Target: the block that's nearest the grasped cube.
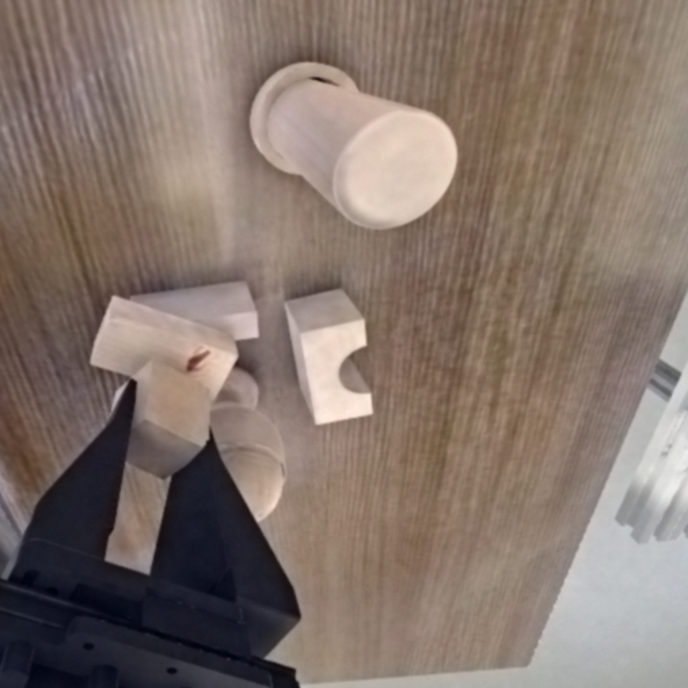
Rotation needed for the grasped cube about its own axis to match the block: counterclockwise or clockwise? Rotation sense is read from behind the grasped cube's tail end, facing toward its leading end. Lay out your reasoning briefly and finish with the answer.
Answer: Across its leading end, its midline runs from (132, 373) to (190, 405)
Matched to the block, that would run from (129, 378) to (193, 401)
So it's rolled about 12° clockwise
Answer: Counterclockwise
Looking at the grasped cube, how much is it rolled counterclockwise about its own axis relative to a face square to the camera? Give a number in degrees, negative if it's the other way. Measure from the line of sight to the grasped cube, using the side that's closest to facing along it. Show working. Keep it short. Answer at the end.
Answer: Across its leading end, its midline runs from (132, 373) to (190, 405)
Square to the camera, that would run from (127, 384) to (196, 395)
So it's rolled about 28° clockwise
Answer: -28
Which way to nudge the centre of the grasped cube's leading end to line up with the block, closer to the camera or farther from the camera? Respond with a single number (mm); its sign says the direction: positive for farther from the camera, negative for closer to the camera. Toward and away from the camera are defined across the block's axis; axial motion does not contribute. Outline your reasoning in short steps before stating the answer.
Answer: Leading end at (161, 389), block at (164, 360)
Gap along the axis ≈ 8.5 mm
Pushed straight on, it lands at (161, 376)
Its miss has a component of 16.4 px farther from the camera
Scale that way ≈ 1.76 px/mm
Offset = 16.4 / 1.76 = 9.3 mm
Answer: -9.3
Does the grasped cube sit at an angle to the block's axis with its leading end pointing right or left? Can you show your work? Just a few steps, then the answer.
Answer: Leading end at (161, 389)
30 mm back along its center line: (153, 450)
If it were straight, that would be at (162, 444)
The difference has a component of 9.8 px left
At about 2.64 px/mm, that's 9.8 / 2.64 = 3.7 mm
Its tail end leans asin(3.7 / 30) = 7° that way, so its leading end points right
Answer: Right
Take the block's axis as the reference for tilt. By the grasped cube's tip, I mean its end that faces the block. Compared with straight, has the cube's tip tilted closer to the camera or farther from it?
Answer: Closer to the camera.
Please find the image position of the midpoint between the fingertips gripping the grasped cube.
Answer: (163, 403)
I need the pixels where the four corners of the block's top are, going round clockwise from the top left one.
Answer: (109, 313), (241, 355), (213, 402), (89, 364)
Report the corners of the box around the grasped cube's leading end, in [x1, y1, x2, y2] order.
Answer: [115, 355, 210, 421]
